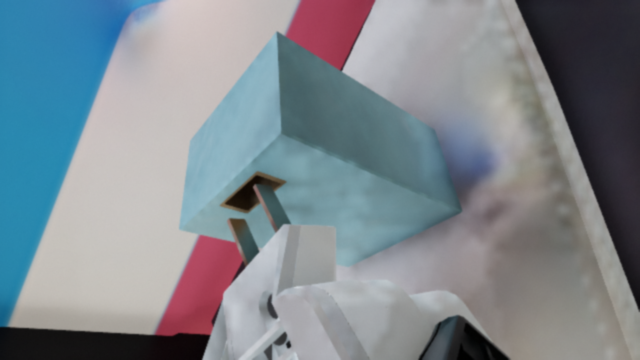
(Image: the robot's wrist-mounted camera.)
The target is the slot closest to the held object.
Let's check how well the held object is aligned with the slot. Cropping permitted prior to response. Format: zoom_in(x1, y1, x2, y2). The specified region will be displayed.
zoom_in(70, 70, 360, 360)
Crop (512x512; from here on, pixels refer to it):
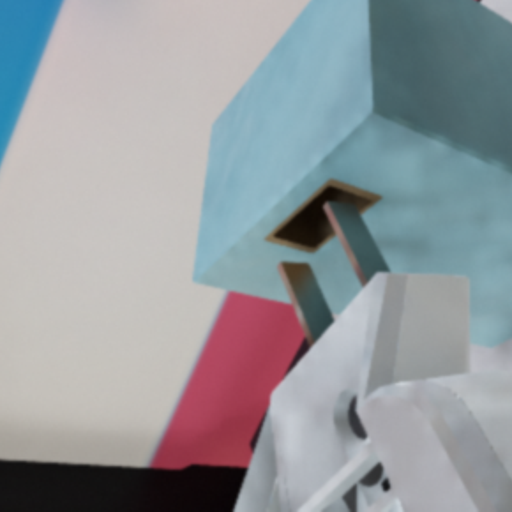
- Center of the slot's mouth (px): [321, 219]
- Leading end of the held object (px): [315, 235]
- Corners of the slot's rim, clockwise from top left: [271, 236], [328, 185], [373, 200], [314, 248]
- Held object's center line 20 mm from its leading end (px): [372, 357]
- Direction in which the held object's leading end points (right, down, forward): [-0.45, -0.72, 0.52]
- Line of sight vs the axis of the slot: 58°
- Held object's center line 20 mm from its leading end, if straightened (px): [312, 376]
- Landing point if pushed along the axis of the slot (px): [315, 210]

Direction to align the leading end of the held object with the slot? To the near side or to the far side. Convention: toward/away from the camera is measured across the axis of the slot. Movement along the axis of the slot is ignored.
Far side

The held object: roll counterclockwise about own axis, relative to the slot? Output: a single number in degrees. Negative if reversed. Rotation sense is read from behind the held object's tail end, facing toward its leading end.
-3

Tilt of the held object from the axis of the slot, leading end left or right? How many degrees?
21° left

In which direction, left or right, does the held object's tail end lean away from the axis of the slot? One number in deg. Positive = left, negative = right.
-21

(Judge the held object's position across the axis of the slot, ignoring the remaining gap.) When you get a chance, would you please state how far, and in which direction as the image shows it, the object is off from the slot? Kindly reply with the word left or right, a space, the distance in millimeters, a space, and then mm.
left 0.8 mm

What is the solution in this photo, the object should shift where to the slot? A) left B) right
B

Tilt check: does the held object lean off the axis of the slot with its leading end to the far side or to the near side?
Far side

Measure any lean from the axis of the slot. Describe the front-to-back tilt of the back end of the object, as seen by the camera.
Leaning toward the camera
